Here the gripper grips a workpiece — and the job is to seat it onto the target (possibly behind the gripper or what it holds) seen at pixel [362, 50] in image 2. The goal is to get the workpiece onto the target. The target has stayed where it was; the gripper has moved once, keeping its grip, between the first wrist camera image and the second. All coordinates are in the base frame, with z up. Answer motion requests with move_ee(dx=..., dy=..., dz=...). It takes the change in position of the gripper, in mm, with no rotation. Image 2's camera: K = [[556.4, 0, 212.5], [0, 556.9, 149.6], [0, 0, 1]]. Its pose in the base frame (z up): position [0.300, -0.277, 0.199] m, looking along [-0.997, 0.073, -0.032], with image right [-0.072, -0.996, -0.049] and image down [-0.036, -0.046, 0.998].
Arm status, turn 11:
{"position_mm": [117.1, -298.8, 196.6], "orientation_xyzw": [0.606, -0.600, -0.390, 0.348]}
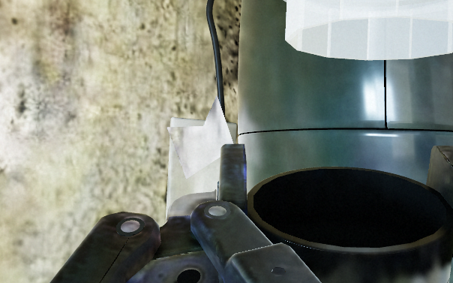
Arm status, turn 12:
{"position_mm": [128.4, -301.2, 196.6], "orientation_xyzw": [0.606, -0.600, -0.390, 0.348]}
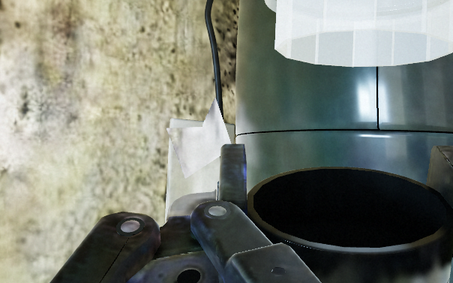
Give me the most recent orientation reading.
[0.606, -0.600, -0.390, 0.348]
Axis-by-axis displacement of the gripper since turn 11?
[11.3, -2.4, 0.0]
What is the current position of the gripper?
[128.4, -301.2, 196.6]
